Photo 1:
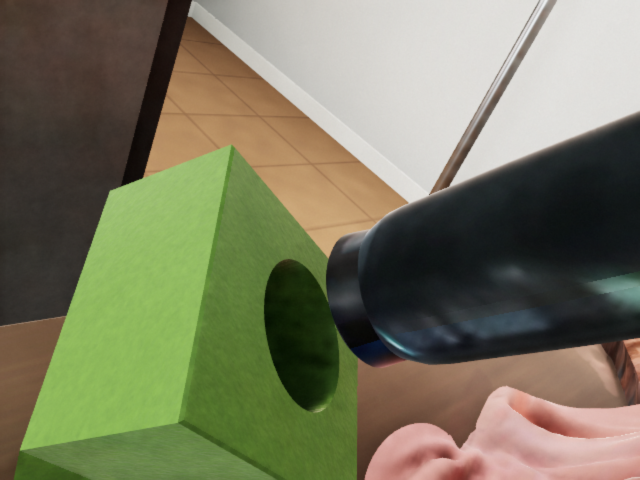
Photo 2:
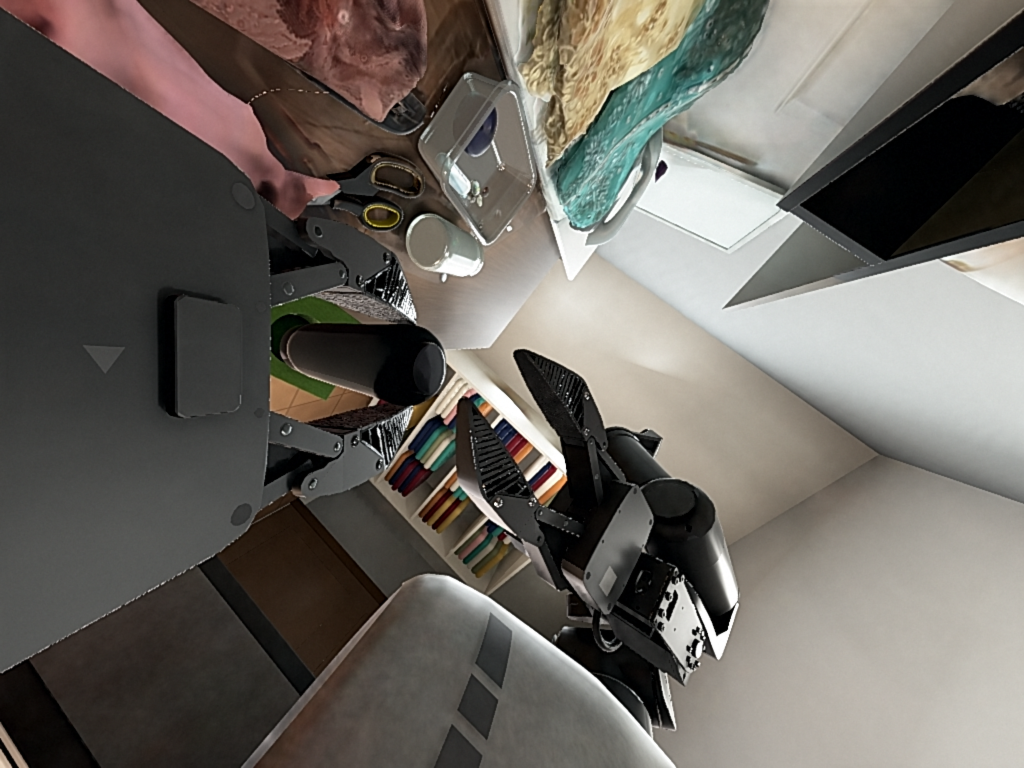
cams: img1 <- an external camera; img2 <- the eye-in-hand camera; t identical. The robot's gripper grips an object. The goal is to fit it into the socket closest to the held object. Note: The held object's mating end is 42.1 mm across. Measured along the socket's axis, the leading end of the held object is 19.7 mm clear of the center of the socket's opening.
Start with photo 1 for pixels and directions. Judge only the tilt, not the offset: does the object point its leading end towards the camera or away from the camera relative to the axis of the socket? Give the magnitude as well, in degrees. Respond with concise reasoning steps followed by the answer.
If it were straight, the object would be seen about 70° from end-on
It's seen about 58° from end-on
Its back end leans 70 - 58 = 12° towards the camera, so its leading end points away from the camera
Final answer: 12 degrees away
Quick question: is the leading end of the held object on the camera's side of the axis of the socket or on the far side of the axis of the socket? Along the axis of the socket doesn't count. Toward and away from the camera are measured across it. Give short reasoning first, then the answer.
Photo 1: leading end at [366, 299], socket at [305, 333]
Photo 2: leading end at [306, 348], socket at [300, 340]
Let g be the gap along the axis, d the offset away from photo 1's camera, and s the offset downward in photo 1
s ≈ -5.3 mm
In photo 1 it looks 18.1 mm out along the axis: 0.89 g + 0.45 d + 0.01 s = 18.1
In photo 2 it looks 4.8 mm out along the axis: 0.25 g - 0.95 d - 0.18 s = 4.8
Solving: g = 19.8 mm, d = 1.2 mm
Final answer: far side
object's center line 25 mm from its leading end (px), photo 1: [448, 277]
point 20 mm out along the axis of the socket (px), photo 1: [370, 318]
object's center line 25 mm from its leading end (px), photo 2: [324, 351]
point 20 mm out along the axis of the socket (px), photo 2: [308, 341]
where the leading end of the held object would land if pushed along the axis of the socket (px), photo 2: [298, 346]
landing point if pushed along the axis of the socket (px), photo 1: [302, 314]
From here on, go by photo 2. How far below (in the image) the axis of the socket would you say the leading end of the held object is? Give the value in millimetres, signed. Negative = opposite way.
5.2
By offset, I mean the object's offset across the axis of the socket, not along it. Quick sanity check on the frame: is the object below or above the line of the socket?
Below
